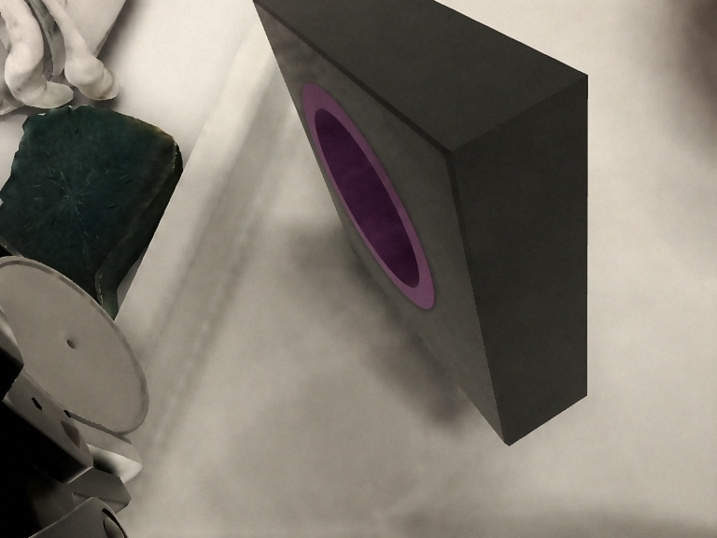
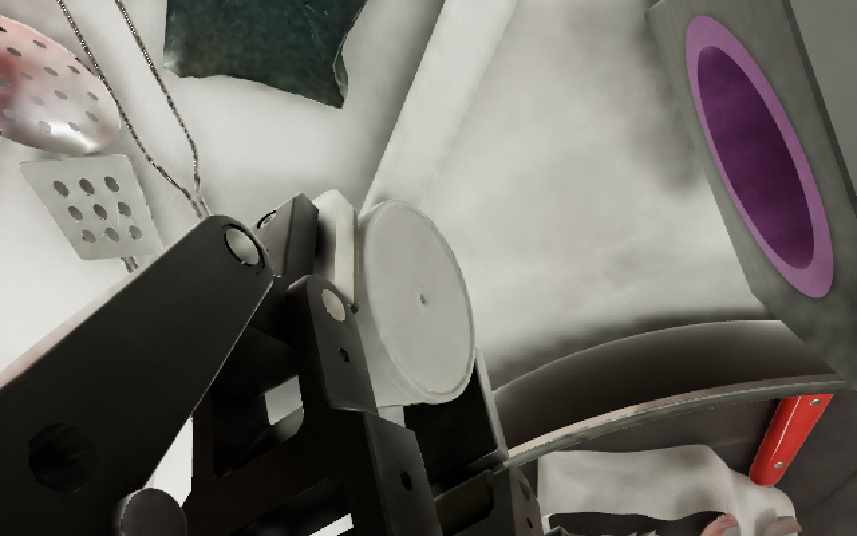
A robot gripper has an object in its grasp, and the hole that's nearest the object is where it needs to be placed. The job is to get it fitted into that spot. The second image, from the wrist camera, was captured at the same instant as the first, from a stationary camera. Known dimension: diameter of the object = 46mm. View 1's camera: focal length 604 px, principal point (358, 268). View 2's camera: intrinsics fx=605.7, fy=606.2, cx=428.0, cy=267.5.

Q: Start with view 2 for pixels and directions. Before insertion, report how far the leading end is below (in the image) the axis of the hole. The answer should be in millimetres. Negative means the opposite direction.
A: 0.6
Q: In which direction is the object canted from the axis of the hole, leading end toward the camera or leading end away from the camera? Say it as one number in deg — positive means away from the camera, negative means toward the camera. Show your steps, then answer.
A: If it were straight, the object would be seen about 107° from end-on
It's seen about 117° from end-on
Its rear end leans 117 - 107 = 10° away from the camera, so its leading end points toward the camera
Answer: -10
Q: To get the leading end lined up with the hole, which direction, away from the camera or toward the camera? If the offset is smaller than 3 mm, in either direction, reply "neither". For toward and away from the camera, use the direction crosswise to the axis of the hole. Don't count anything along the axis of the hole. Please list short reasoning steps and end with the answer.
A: View 2: leading end at (427, 297), hole at (749, 159)
View 1: leading end at (75, 341), hole at (364, 201)
Let g be the gap along the axis, d the offset away from view 2's camera, and s the offset downward in view 2
s ≈ 0.6 mm
In view 2 it looks 67.7 mm out along the axis: 0.97 g + 0.23 d = 67.7
In view 1 it looks -4.1 mm across the axis (down is positive): 0.89 d + 0.45 s = -4.1
Solving: g = 71.0 mm, d = -4.9 mm
Answer: Away
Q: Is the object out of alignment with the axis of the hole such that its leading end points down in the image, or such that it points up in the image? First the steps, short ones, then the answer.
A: Leading end at (427, 297)
10 mm back along its center line: (390, 308)
If it were straight, that would be at (388, 313)
The difference has a component of 3.8 px up in the image
At about 4.41 px/mm, that's 3.8 / 4.41 = 0.9 mm
Its rear end leans asin(0.9 / 10) = 5° that way, so its leading end points down in the image
Answer: Down
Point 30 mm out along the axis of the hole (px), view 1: (252, 263)
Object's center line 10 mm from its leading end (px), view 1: (38, 368)
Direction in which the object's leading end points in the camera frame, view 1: [0.80, -0.59, -0.03]
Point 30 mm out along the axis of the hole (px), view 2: (603, 220)
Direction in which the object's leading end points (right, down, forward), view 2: [0.85, -0.28, -0.45]
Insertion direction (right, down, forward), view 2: [0.88, -0.38, -0.27]
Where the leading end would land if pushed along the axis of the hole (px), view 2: (757, 159)
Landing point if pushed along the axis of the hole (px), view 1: (358, 184)
